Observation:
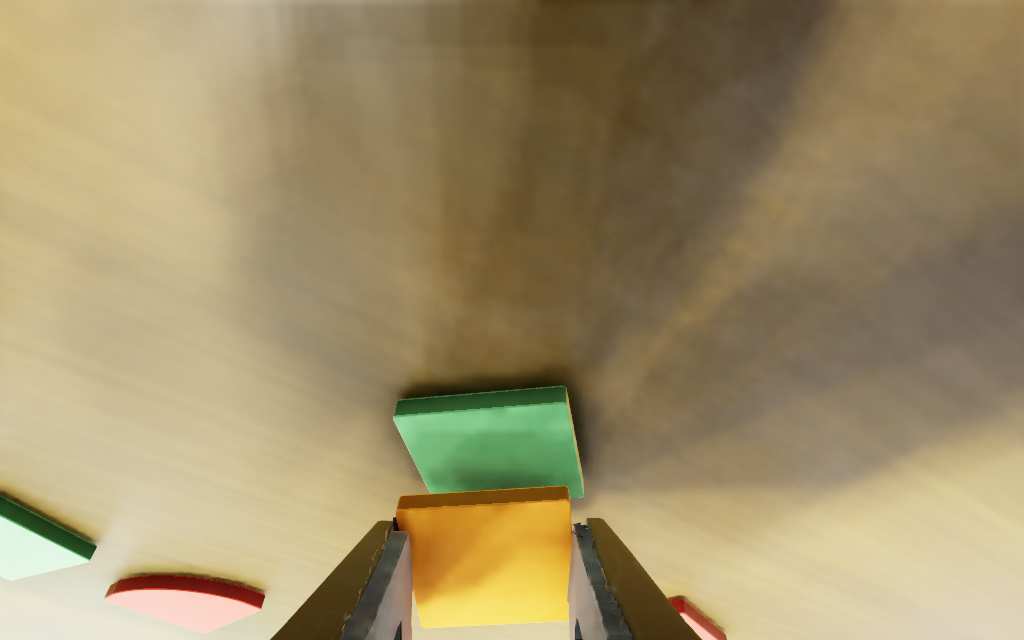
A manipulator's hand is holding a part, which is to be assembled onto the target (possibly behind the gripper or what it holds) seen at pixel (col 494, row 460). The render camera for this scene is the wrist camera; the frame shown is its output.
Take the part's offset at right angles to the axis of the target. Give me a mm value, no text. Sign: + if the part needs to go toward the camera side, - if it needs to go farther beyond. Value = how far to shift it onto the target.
11.1
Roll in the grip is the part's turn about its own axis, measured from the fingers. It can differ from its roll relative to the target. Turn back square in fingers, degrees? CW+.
+6°
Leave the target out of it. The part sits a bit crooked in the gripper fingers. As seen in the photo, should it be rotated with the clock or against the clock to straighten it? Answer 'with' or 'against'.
with
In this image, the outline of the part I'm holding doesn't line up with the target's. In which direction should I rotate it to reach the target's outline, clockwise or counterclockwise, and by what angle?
Counterclockwise, 5°.
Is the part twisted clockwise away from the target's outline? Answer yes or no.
Yes
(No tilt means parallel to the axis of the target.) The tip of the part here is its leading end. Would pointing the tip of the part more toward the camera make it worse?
No
